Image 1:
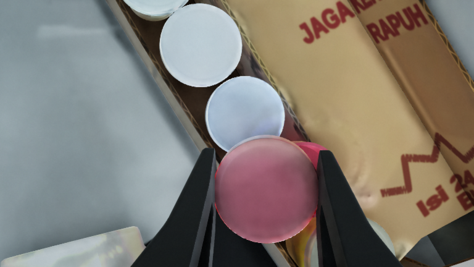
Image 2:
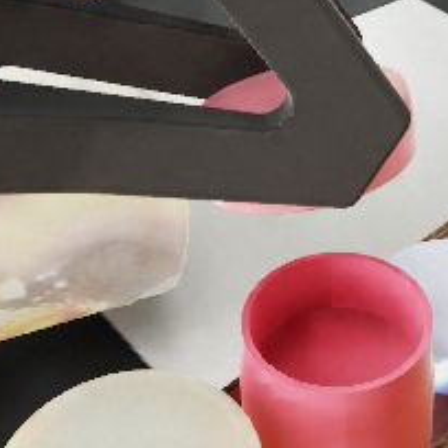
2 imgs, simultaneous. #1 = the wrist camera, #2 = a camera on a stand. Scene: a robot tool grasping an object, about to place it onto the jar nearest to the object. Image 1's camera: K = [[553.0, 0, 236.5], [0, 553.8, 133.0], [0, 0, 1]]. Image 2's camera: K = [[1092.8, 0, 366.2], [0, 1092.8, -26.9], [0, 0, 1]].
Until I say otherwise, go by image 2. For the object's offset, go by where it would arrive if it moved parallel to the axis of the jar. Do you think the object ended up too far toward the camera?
No
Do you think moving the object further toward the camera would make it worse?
No
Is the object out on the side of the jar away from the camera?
Yes
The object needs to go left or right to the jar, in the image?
Right
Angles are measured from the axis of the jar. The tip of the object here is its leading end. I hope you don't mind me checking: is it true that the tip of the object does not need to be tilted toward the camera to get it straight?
Yes
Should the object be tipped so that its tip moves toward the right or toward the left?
Its tip should move toward the left.
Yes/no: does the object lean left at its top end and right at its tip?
yes
